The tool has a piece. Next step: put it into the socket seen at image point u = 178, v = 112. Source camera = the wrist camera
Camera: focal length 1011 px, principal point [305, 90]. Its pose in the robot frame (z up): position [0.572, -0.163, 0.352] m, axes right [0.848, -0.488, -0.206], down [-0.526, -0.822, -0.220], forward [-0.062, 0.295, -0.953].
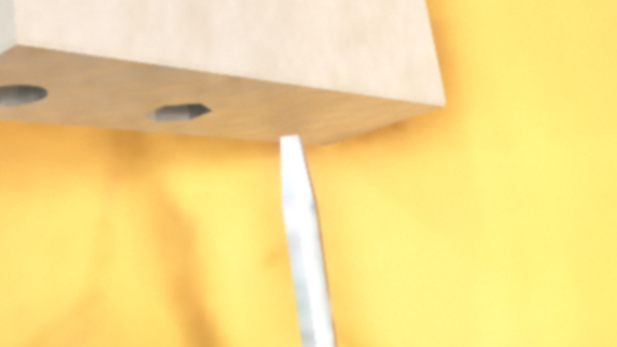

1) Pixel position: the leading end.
[289, 135]
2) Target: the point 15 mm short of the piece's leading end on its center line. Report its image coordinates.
[308, 262]
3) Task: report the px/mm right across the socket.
8.3
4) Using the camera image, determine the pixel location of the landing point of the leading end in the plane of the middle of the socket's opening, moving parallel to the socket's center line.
[282, 88]
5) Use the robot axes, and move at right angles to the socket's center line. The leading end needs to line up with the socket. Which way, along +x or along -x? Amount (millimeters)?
12.6 mm -x
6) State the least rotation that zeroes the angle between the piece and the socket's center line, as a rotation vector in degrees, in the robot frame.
[-11, 4, 3]
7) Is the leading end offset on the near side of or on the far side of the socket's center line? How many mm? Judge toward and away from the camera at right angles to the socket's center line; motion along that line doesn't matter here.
4.2 mm to the near side
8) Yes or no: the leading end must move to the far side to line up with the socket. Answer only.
Yes
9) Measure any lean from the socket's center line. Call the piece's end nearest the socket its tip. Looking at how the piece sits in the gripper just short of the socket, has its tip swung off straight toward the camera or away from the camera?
Its tip has swung 12° toward the camera.
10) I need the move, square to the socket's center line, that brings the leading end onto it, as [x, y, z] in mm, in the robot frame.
[-12.6, 4.7, -1.0]
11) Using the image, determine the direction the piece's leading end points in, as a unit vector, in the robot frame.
[0.40, 0.90, 0.20]
